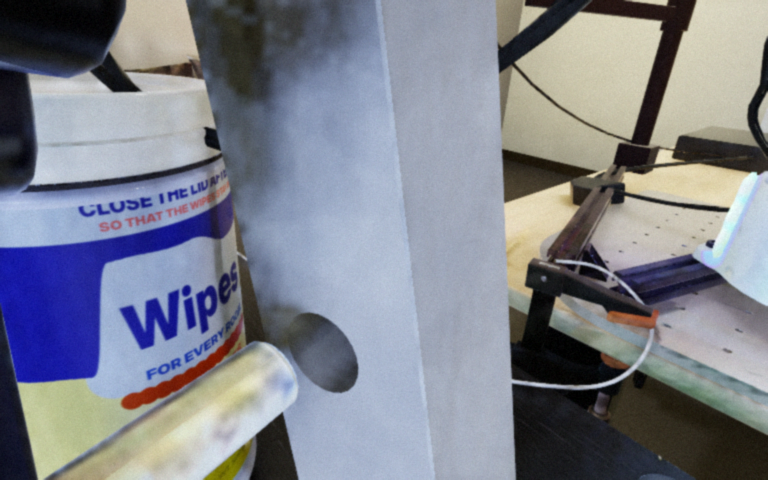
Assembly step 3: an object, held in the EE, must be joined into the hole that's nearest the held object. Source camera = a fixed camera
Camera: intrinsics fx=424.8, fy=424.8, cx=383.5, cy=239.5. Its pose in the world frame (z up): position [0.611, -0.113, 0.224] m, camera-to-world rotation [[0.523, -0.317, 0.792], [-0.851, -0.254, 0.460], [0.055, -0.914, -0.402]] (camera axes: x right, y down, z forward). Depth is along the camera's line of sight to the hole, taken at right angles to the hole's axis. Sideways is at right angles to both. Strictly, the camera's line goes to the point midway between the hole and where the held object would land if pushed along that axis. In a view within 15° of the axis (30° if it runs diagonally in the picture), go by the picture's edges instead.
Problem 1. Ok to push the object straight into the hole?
No. Swing the object's back end 7 deg toward the camera, pivoting on its leading end. Move the object 2.6 mm down in the image and 2.8 mm away from the camera. Then guide it straight in.
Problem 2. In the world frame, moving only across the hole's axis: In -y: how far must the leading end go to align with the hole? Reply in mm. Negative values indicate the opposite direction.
0.2
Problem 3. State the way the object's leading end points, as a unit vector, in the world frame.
[0.99, -0.09, 0.09]
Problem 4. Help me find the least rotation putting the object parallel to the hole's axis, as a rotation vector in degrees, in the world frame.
[0, 5, 5]
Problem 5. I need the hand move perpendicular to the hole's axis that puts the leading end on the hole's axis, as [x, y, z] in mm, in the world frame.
[0.0, -0.2, -3.8]
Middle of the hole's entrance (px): (321, 353)
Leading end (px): (277, 368)
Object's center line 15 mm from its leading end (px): (186, 436)
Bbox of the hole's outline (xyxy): [287, 312, 358, 392]
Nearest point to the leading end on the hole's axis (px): (279, 388)
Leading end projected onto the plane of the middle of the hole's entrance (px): (320, 335)
